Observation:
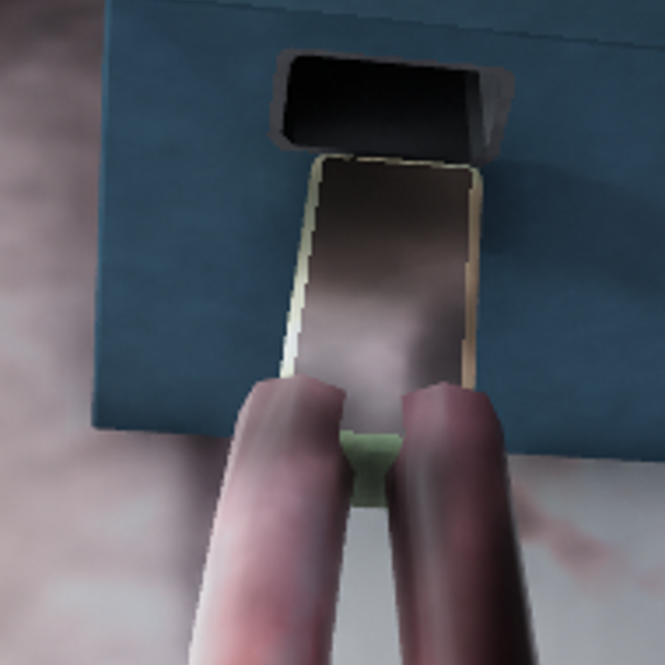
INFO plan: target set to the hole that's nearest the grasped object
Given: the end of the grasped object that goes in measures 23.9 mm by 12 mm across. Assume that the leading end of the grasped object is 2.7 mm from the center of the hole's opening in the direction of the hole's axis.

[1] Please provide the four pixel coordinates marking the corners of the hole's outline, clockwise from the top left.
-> [291, 53], [504, 73], [484, 161], [280, 144]

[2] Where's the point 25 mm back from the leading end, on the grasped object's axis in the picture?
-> [393, 315]

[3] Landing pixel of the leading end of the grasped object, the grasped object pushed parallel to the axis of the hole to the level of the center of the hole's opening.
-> [389, 174]

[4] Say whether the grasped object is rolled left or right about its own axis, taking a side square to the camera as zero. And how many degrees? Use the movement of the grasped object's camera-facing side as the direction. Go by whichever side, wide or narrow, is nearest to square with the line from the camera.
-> 4.1 degrees right

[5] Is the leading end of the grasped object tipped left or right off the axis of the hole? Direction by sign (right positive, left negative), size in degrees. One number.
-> 0.5

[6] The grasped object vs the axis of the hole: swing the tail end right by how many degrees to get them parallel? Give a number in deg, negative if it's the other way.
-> 0.5

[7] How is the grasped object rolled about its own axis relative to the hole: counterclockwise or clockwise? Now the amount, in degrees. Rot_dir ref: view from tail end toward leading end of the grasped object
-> 4.8 degrees counterclockwise

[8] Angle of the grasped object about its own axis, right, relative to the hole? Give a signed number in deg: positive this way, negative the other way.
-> -4.8

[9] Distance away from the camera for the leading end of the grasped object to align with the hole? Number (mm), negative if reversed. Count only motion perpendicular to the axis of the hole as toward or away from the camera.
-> -11.3

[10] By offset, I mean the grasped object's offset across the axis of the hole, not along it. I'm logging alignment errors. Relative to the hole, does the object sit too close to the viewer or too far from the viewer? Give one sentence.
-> It sits too far from the viewer.

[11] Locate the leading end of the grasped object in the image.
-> [389, 188]

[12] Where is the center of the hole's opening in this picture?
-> [390, 109]

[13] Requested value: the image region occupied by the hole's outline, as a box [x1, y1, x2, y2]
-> [280, 53, 504, 161]

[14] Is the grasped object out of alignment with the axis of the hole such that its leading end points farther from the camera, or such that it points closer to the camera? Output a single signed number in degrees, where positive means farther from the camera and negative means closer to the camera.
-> 4.6

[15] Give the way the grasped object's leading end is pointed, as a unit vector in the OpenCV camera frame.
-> [-0.06, -0.69, 0.72]
